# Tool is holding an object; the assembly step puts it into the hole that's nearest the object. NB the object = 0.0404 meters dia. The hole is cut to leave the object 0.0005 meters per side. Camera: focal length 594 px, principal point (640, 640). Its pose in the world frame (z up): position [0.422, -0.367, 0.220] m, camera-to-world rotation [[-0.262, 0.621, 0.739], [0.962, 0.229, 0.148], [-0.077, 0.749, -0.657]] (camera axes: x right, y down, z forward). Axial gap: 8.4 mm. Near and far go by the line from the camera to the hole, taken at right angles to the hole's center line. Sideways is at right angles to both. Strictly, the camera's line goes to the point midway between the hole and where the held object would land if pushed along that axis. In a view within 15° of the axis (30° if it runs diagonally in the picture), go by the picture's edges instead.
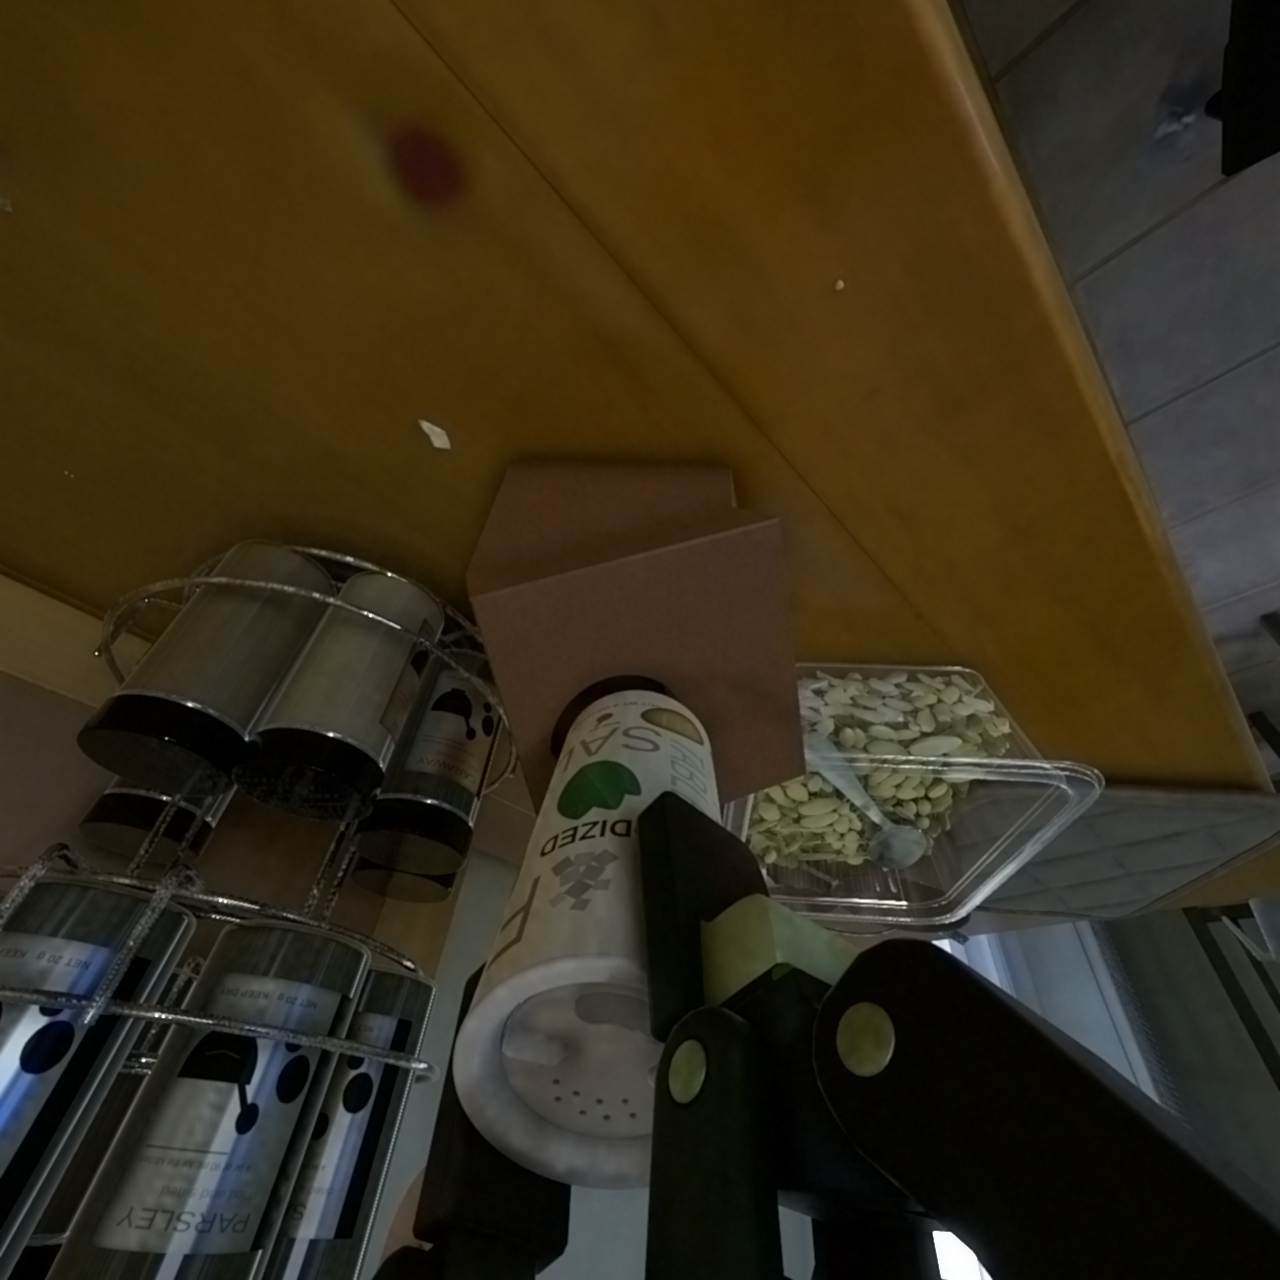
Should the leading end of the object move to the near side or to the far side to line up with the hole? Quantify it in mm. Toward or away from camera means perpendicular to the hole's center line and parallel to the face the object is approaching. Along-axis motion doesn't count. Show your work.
Leading end at (637, 755), hole at (621, 741)
Gap along the axis ≈ 8.4 mm
Pushed straight in, it lands at (629, 741)
Its miss has a component of 3.9 px to the far side
Scale that way ≈ 2.97 px/mm
Offset = 3.9 / 2.97 = 1.3 mm
So: Near side, 1.3 mm

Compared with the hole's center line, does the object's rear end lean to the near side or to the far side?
Near side

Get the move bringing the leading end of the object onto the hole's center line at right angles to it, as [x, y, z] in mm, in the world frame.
[0.0, -2.3, 0.6]

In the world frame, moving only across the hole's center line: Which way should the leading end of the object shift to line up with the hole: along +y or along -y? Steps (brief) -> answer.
Move right ≈ -1.9 mm, along [-0.46, 0.72, -0.52]
Move to the far side ≈ -1.3 mm, along [0.69, 0.66, 0.31]
y: -1.9 × 0.72 + -1.3 × 0.66 = -2.2 mm
So: -y

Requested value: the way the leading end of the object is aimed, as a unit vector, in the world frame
[0.52, 0.12, -0.85]

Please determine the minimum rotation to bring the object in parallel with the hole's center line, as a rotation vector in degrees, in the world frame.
[-16, -4, -10]

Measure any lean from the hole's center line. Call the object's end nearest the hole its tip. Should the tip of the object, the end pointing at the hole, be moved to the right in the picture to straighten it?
No
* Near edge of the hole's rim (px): (588, 686)
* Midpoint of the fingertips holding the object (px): (610, 906)
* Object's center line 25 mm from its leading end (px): (632, 805)
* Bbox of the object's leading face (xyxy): [566, 688, 709, 817]
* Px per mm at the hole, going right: 3.5
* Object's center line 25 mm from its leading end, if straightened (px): (667, 804)
